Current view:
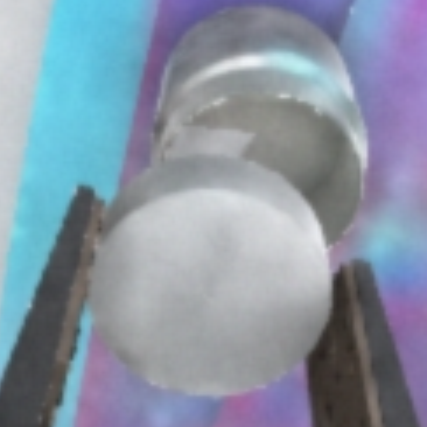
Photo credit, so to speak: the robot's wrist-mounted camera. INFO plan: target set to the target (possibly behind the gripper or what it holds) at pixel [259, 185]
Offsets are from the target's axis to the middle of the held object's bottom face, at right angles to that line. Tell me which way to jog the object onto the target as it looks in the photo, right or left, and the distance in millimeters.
Right, 11 millimeters

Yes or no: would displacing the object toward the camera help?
Yes

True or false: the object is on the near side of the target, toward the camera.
False

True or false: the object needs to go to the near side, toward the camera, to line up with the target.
True
